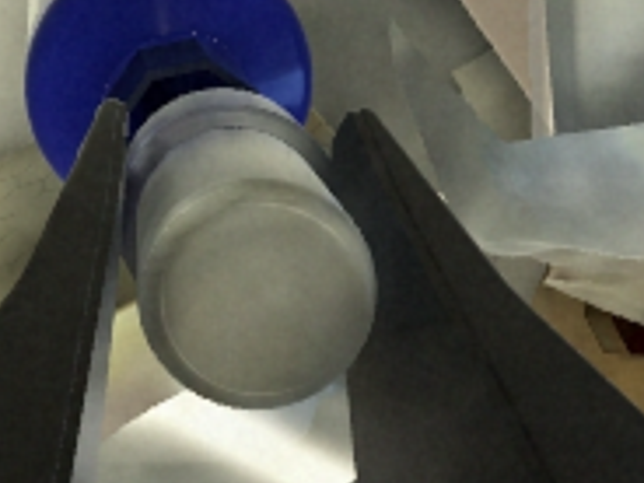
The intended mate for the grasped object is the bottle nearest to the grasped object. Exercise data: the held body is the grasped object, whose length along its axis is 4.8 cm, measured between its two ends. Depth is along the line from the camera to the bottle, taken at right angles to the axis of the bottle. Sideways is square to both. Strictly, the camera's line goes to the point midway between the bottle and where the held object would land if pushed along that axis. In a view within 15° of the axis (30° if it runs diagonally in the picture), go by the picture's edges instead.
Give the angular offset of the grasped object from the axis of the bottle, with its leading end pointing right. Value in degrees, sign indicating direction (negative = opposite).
0.9
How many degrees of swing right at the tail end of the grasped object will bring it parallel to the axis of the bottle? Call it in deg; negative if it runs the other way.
0.9
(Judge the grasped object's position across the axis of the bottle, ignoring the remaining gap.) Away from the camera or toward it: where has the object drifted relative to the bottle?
Away from it
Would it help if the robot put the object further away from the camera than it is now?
No
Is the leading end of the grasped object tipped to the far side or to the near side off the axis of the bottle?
Far side
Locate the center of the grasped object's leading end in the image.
(220, 190)
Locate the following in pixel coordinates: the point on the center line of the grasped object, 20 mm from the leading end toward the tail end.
(234, 226)
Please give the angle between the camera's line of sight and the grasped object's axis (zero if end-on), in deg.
13.6°
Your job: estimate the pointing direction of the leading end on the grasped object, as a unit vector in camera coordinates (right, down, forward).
[-0.01, -0.20, 0.98]
